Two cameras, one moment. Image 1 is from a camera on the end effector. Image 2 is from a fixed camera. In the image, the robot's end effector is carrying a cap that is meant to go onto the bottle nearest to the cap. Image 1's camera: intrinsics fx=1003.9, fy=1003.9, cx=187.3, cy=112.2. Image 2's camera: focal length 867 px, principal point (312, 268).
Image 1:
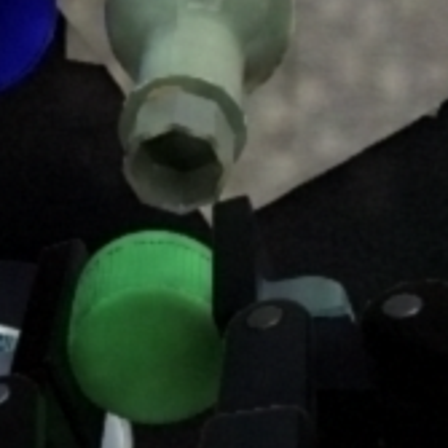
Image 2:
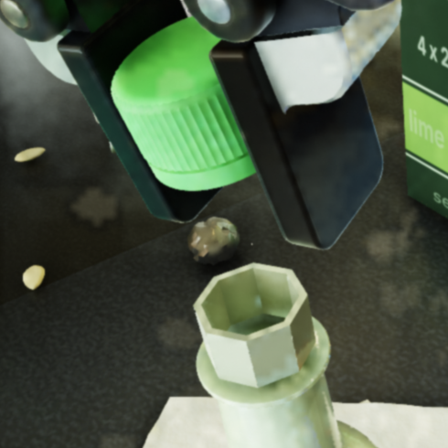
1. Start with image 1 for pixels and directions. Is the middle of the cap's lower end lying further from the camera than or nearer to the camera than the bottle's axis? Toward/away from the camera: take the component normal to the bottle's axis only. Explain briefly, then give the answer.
Image 1: leading end at (155, 301), bottle at (176, 169)
Image 2: leading end at (227, 136), bottle at (249, 300)
Let g be the gap along the axis, d the offset away from image 1's camera, and s the offset to the right in image 1
s ≈ 0.2 mm
In image 1 it looks 21.8 mm out along the axis: 0.58 g + 0.82 d = 21.8
In image 2 it looks 2.4 mm across the axis (right is positive): 0.94 d - 0.35 s = 2.4
Solving: g = 33.9 mm, d = 2.6 mm
Answer: Further

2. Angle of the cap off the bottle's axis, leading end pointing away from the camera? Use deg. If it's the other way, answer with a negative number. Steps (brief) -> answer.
If it were straight, the cap would be seen about 43° from end-on
It's seen about 32° from end-on
Its back end leans 43 - 32 = 11° nearer to the camera, so its leading end points further from the camera
Answer: +11

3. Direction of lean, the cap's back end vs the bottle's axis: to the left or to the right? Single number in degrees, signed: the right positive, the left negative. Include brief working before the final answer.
Leading end at (155, 301)
10 mm back along its center line: (154, 336)
If it were straight, that would be at (148, 345)
The difference has a component of 4.4 px to the right
At about 6.45 px/mm, that's 4.4 / 6.45 = 0.7 mm
Its back end leans asin(0.7 / 10) = 4° that way, so its leading end points to the left
Answer: +4

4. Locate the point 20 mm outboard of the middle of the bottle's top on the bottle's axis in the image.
(165, 235)

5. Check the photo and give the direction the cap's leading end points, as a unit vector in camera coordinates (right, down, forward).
[-0.01, -0.37, 0.93]

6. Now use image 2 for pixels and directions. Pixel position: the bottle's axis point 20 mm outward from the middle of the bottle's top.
(229, 213)

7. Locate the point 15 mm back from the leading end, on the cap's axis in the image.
(189, 56)

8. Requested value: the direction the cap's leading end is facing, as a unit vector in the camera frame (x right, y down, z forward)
[0.31, 0.69, 0.65]

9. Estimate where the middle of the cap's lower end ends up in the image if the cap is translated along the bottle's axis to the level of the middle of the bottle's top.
(261, 293)

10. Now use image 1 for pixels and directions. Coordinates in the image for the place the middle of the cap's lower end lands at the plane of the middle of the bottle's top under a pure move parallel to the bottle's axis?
(175, 181)

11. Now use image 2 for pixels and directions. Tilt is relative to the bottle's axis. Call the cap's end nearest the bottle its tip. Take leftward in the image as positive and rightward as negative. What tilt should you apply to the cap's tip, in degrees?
12°

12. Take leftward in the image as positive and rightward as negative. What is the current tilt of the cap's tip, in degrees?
-12°
